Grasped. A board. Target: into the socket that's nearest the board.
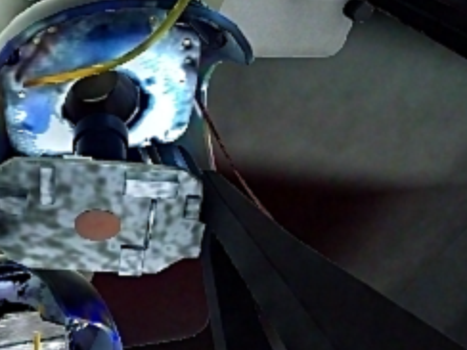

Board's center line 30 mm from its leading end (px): (97, 214)
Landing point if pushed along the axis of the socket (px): (94, 112)
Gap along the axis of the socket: 10.7 mm
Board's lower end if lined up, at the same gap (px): (110, 124)
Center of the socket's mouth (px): (102, 103)
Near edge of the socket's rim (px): (92, 72)
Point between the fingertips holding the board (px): (99, 186)
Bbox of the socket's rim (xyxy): [64, 70, 140, 134]
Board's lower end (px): (101, 133)

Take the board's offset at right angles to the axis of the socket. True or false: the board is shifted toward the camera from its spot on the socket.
False

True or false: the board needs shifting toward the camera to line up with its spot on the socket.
True
